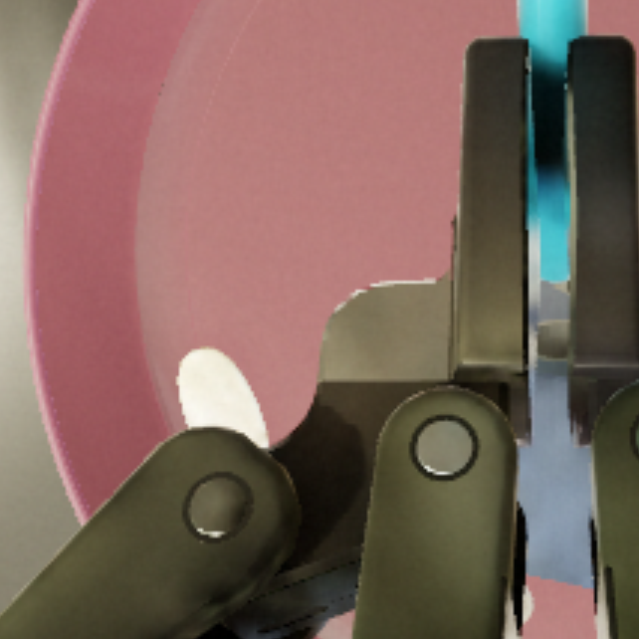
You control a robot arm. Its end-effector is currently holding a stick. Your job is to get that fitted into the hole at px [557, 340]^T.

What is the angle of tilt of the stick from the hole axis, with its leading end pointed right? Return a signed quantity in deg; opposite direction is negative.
0
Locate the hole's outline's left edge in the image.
(526, 340)
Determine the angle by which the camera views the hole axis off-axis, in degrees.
55°
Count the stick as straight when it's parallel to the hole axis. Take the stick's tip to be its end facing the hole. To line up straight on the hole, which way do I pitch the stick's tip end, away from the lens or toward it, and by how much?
Toward the lens, 22°
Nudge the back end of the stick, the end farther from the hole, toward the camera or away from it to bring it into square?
Away from it
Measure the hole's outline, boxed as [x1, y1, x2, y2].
[526, 323, 588, 358]
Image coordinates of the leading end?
(555, 263)
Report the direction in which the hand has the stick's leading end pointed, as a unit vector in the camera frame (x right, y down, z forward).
[0.05, 0.67, 0.74]
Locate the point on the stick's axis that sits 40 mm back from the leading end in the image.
(553, 36)
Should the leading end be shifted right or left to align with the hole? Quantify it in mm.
0 mm
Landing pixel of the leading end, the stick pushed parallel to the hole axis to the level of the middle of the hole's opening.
(556, 312)
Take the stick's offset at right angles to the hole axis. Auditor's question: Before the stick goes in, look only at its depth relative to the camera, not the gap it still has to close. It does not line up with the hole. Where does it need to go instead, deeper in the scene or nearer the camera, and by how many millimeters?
Nearer the camera, 6 mm
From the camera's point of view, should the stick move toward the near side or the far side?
Toward the near side.
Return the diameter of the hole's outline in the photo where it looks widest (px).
61 px
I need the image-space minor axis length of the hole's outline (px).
35 px
